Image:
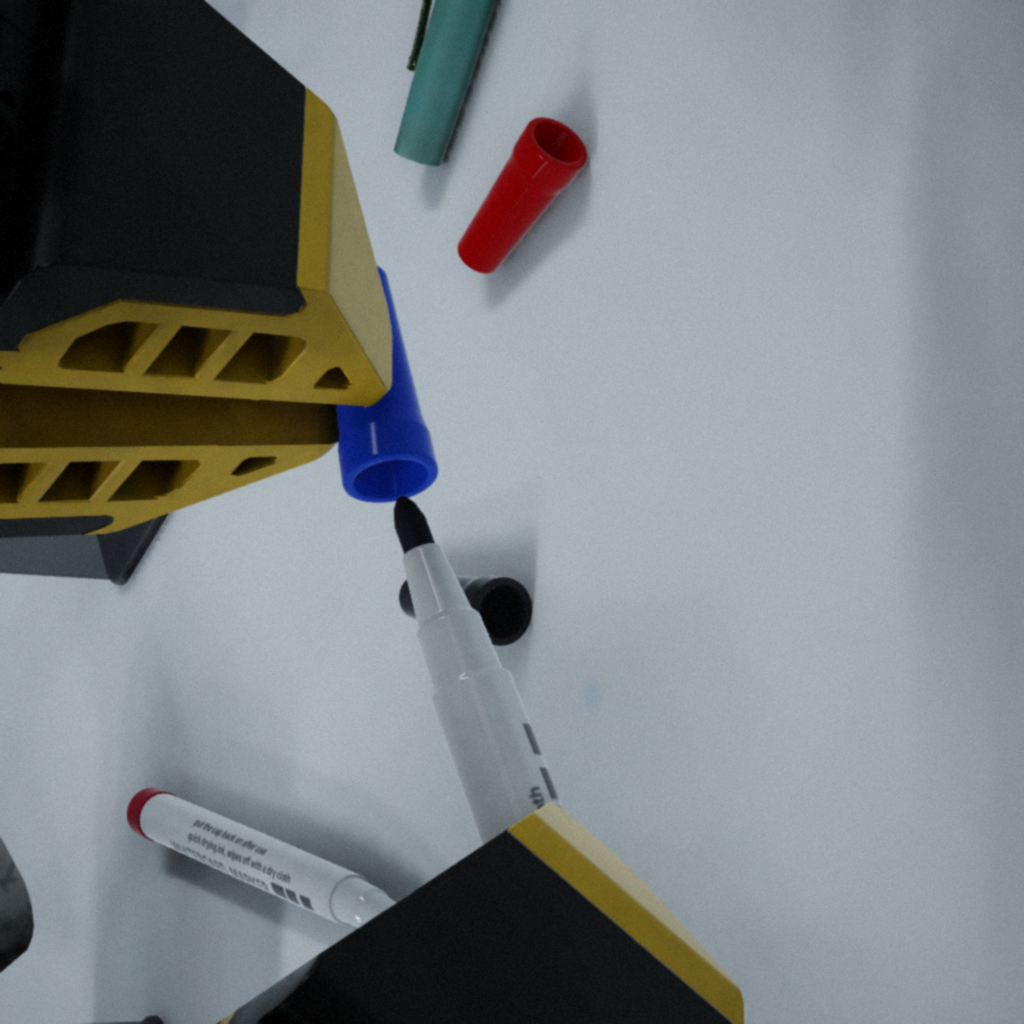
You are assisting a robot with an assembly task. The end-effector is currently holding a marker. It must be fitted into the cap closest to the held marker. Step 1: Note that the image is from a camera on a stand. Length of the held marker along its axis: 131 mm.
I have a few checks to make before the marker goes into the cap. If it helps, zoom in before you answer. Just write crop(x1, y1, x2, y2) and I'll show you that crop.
crop(220, 340, 550, 670)
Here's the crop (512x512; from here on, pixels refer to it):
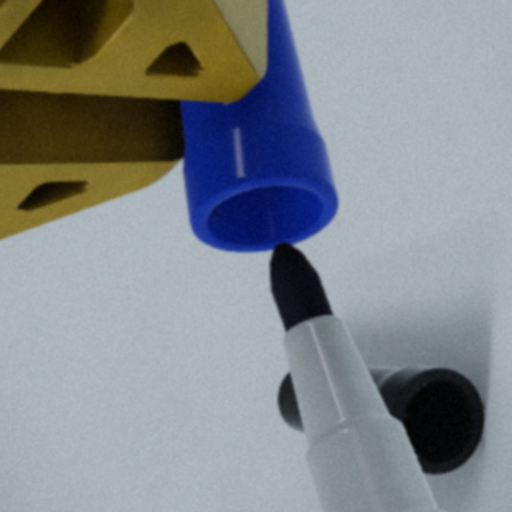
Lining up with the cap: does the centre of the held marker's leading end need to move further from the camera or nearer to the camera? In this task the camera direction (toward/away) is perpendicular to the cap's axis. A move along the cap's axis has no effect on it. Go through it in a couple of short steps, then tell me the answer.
Leading end at (280, 244), cap at (265, 216)
Gap along the axis ≈ 5.2 mm
Pushed straight in, it lands at (271, 195)
Its miss has a component of 20.3 px nearer to the camera
Scale that way ≈ 5.33 px/mm
Offset = 20.3 / 5.33 = 3.8 mm
Answer: Further
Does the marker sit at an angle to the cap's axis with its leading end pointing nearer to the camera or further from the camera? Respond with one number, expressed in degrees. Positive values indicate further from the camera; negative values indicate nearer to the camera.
-7
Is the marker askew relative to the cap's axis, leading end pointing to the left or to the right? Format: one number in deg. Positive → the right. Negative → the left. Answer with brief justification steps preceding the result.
Leading end at (280, 244)
20 mm back along its center line: (354, 442)
If it were straight, that would be at (317, 442)
The difference has a component of 36.5 px to the right
At about 11.4 px/mm, that's 36.5 / 11.4 = 3.2 mm
Its back end leans asin(3.2 / 20) = 9° that way, so its leading end points to the left
Answer: -9
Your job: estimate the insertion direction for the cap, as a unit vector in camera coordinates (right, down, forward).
[-0.18, -0.87, 0.46]
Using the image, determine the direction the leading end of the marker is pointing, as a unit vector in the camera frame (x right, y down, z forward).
[-0.34, -0.88, 0.34]
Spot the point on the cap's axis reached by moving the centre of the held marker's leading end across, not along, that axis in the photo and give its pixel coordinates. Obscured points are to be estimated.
(274, 265)
